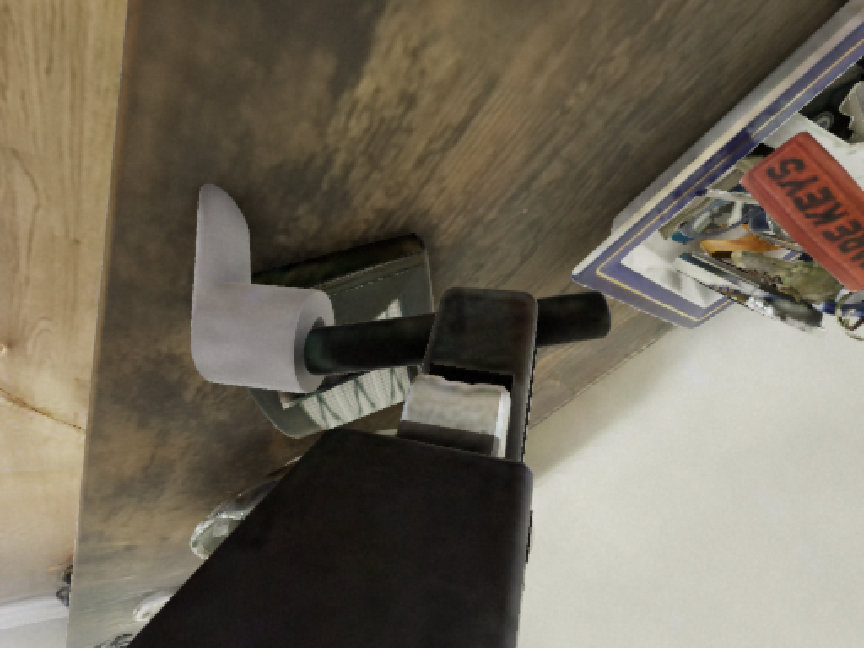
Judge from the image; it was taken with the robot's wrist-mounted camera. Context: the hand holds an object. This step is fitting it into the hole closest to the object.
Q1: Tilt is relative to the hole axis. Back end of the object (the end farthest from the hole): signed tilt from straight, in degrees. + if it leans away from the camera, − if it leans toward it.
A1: -3°
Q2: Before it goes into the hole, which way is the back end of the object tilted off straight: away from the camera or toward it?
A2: The back end is tilted 3° toward the camera.
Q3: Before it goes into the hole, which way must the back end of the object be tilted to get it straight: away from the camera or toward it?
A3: The back end must be tilted 3° away from the camera.
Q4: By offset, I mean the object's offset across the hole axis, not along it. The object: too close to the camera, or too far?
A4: Too close
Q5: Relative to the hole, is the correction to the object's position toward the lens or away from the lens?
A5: Away from the lens
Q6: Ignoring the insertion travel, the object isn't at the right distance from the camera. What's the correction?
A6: Move it farther from the camera.
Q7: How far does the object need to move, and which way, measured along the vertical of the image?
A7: 3.1 mm toward the top
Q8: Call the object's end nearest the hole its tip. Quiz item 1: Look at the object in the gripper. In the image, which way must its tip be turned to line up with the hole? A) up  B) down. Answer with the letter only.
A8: A
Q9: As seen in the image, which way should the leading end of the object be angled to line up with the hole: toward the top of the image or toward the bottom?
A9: top
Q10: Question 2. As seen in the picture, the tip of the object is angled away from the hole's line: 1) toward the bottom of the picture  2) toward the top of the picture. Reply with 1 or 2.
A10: 1
